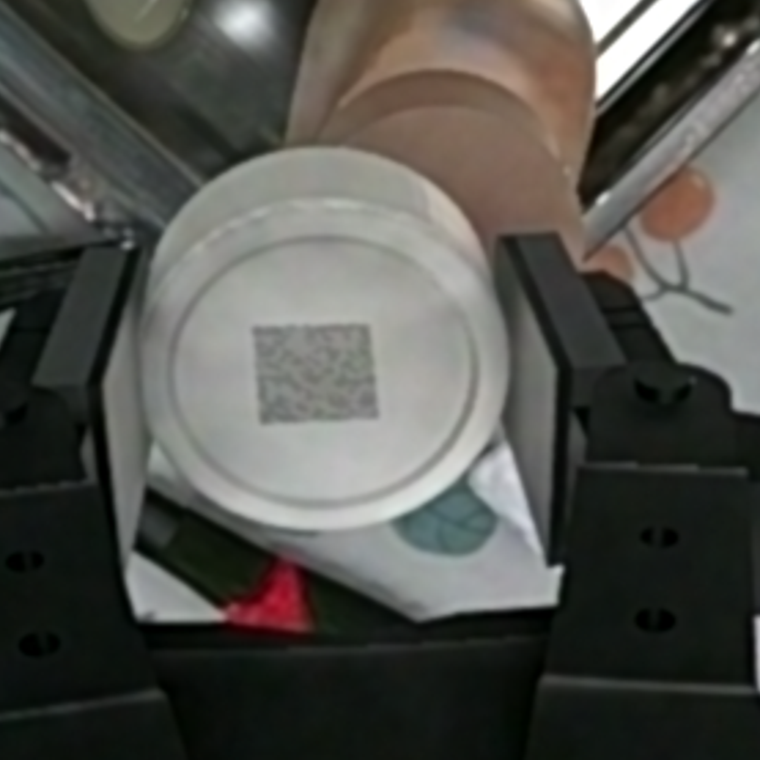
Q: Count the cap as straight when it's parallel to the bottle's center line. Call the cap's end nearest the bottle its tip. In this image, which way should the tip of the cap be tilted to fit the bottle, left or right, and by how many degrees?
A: Right, 3.5 degrees
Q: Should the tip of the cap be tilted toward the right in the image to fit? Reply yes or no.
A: yes
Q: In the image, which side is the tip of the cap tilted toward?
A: Left
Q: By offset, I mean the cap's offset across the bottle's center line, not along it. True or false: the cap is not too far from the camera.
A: False
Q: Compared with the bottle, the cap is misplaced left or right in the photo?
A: Left
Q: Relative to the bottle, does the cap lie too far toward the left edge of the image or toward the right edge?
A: It lies too far toward the left edge.
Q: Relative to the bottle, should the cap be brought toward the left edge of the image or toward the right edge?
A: It should be brought toward the right edge.
